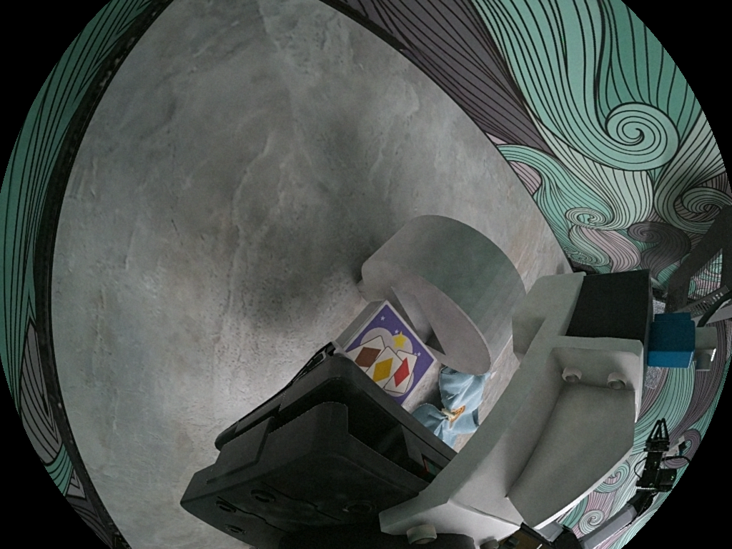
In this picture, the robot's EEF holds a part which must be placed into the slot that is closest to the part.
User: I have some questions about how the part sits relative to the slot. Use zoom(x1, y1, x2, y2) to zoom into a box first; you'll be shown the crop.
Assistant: zoom(330, 240, 490, 400)
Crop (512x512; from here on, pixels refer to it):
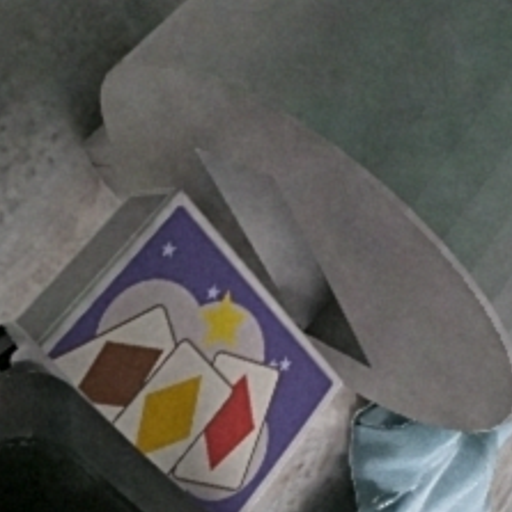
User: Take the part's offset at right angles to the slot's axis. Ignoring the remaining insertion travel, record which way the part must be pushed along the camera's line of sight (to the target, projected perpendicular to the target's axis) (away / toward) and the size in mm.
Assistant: Toward, 14.1 mm
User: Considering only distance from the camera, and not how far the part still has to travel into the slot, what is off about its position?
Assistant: It is too far from the camera
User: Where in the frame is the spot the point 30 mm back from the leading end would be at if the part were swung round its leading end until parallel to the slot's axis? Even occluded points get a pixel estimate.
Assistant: (138, 400)
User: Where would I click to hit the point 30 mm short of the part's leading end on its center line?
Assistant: (147, 405)
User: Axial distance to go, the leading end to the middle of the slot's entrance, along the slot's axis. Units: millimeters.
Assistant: 4.9 mm
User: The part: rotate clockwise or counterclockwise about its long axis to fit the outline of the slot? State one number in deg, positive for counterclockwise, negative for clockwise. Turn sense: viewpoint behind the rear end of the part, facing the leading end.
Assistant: -19
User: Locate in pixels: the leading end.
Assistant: (243, 287)
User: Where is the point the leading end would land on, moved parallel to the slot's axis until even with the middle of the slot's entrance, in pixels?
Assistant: (259, 269)
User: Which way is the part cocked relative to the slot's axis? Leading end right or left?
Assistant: Left
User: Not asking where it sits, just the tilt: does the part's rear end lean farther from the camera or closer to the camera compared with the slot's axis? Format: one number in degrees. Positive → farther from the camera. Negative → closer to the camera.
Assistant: -6
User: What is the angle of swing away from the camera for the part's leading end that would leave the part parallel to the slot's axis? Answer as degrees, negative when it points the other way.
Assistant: -6
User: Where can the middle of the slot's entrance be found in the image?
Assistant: (291, 267)
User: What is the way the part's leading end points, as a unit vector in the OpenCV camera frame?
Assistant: [0.64, -0.65, 0.41]
